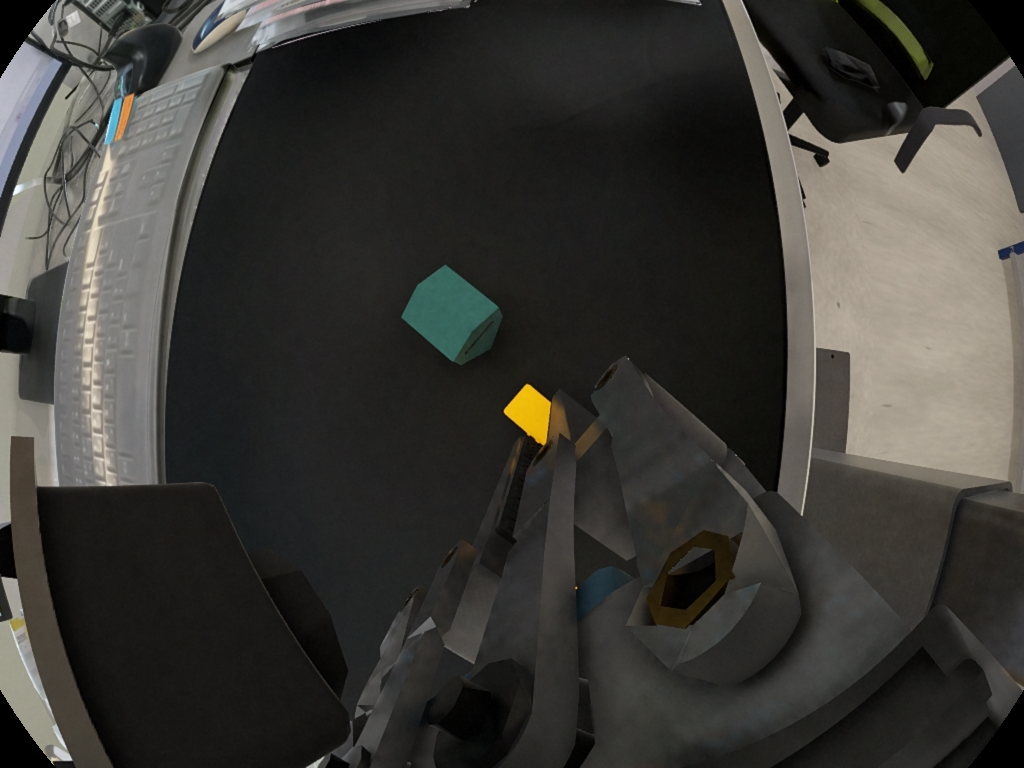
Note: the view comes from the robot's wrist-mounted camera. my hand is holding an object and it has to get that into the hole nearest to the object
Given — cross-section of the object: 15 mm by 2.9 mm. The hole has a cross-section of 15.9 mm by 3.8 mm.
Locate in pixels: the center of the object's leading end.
[515, 397]
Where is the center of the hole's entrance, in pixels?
[479, 337]
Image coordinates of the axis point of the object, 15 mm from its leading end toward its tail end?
[543, 421]
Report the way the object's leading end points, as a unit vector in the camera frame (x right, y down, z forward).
[-0.76, -0.64, 0.14]
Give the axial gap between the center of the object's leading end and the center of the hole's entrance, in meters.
0.0263 m
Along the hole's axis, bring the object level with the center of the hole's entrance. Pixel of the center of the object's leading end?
[465, 355]
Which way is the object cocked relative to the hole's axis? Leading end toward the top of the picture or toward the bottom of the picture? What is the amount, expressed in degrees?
down, 0.1°
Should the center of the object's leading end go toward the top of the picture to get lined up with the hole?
yes
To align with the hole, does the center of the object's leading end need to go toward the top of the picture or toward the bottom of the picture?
up
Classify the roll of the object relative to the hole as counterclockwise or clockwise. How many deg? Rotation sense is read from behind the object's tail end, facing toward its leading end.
clockwise, 8.4°
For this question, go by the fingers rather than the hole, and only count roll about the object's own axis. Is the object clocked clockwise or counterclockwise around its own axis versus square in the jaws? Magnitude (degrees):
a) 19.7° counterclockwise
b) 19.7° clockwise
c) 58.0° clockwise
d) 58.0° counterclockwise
b
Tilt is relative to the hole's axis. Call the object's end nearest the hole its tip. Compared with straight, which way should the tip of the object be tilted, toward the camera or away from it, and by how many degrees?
Toward the camera, 3.2°
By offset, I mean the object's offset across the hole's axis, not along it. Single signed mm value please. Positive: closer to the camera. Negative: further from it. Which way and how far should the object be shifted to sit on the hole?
3.0
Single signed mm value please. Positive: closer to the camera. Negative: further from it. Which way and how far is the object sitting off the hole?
-3.0
